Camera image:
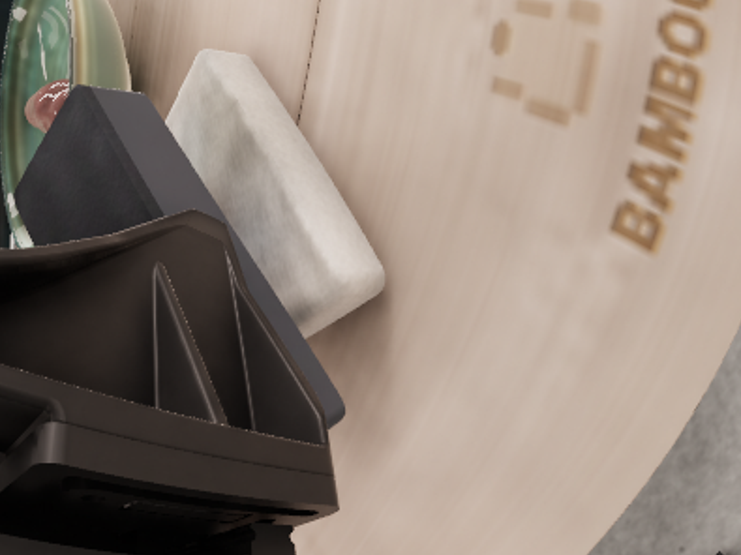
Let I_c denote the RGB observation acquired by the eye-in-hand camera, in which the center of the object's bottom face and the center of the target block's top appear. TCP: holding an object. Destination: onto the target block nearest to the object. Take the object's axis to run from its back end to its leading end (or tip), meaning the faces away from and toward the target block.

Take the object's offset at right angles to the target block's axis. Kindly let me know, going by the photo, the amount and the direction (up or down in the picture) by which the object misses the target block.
Down, 23 mm
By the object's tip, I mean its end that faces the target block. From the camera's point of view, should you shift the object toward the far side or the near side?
The far side
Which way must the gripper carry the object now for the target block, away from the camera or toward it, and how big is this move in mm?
Away from the camera, 7 mm.
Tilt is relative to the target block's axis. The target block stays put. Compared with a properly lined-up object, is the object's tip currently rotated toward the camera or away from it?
The tip is rotated 16° away from the camera.
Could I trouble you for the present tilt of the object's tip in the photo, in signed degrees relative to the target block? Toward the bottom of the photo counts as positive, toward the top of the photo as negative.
-2°
